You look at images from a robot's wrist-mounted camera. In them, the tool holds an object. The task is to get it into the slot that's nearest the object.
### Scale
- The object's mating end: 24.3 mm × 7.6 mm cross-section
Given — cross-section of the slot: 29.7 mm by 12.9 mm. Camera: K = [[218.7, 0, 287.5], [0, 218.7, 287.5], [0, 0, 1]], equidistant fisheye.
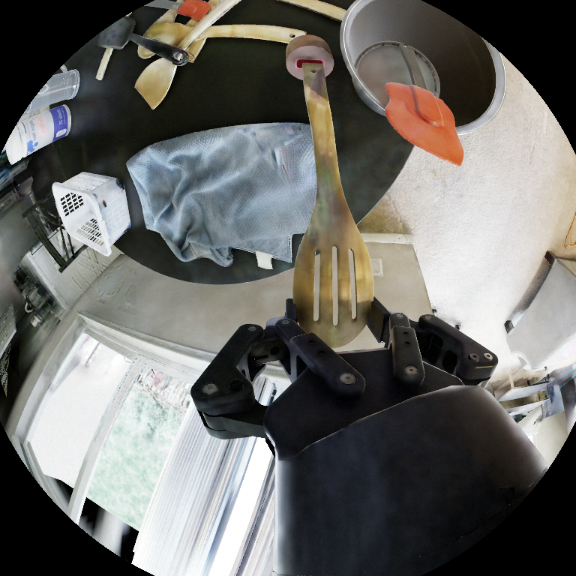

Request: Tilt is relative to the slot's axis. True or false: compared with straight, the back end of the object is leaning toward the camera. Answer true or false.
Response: false
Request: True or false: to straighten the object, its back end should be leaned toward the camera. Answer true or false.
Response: true
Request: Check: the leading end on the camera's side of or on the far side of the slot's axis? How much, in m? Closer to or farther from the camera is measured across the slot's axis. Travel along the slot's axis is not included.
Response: Camera's side, 0.0001 m
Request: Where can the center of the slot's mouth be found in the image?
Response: [310, 64]
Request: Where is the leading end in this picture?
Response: [312, 64]
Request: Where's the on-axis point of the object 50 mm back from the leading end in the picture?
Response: [316, 88]
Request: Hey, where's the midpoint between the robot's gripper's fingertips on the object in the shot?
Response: [330, 307]
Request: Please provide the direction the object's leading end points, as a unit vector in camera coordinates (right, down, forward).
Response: [-0.02, -1.00, -0.01]
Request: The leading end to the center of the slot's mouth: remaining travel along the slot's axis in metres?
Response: Hard to tell at this size: about 0.0000 to 0.0110 m. A closer look would help.
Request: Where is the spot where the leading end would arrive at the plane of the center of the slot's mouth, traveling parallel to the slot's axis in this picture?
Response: [312, 63]
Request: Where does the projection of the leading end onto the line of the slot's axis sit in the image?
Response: [310, 64]
